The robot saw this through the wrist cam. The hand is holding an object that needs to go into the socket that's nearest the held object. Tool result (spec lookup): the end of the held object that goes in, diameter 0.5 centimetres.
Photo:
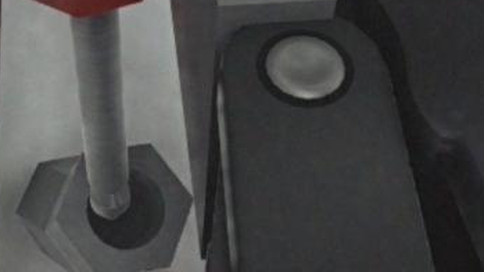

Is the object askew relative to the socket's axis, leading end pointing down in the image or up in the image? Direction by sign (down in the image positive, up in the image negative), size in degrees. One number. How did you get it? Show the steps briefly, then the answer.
Leading end at (111, 212)
30 mm back along its center line: (99, 79)
If it were straight, that would be at (145, 190)
The difference has a component of 113.1 px up in the image
At about 9.64 px/mm, that's 113.1 / 9.64 = 11.7 mm
Its rear end leans asin(11.7 / 30) = 23° that way, so its leading end points down in the image
Final answer: 23
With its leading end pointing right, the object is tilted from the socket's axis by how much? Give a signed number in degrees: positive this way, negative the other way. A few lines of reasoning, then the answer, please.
Leading end at (111, 212)
30 mm back along its center line: (99, 79)
If it were straight, that would be at (145, 190)
The difference has a component of 42.5 px left
At about 9.55 px/mm, that's 42.5 / 9.55 = 4.5 mm
Its rear end leans asin(4.5 / 30) = 9° that way, so its leading end points right
Final answer: 9
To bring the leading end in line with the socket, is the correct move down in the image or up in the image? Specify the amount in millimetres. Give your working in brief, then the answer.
Leading end at (111, 212), socket at (126, 208)
Gap along the axis ≈ 1.9 mm
Pushed straight in, it lands at (109, 213)
Its miss has a component of 4.9 px down in the image
Scale that way ≈ 7.81 px/mm
Offset = 4.9 / 7.81 = 0.6 mm
Final answer: 0.6 mm up
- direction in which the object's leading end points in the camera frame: [0.02, 0.65, 0.76]
